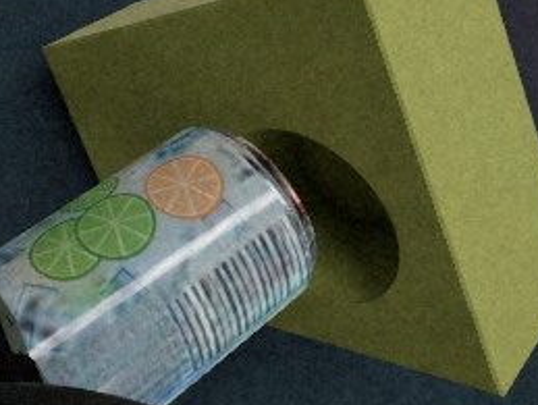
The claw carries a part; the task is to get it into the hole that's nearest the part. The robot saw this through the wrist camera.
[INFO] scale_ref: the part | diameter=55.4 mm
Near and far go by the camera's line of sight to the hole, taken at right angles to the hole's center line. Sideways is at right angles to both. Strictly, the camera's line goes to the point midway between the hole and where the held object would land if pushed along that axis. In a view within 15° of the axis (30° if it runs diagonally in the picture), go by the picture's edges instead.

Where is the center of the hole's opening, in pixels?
(303, 217)
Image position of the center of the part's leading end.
(250, 199)
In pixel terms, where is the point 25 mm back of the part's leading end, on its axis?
(185, 247)
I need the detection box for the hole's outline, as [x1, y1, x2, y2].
[225, 129, 399, 303]
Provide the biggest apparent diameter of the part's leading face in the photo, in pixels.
179 px
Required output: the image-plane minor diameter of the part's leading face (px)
76 px
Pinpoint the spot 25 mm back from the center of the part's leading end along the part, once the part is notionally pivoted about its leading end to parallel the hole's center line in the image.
(193, 246)
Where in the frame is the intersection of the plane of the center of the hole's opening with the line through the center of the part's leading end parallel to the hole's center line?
(267, 186)
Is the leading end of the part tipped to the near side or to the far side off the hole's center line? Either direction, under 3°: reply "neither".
near side
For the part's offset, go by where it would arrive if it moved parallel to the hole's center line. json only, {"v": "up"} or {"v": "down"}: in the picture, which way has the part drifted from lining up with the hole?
{"v": "up"}
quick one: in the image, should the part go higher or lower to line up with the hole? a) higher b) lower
b
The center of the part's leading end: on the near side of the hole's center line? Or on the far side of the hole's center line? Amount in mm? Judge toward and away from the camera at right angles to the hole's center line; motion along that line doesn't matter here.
far side, 2.6 mm
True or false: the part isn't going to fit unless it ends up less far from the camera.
True
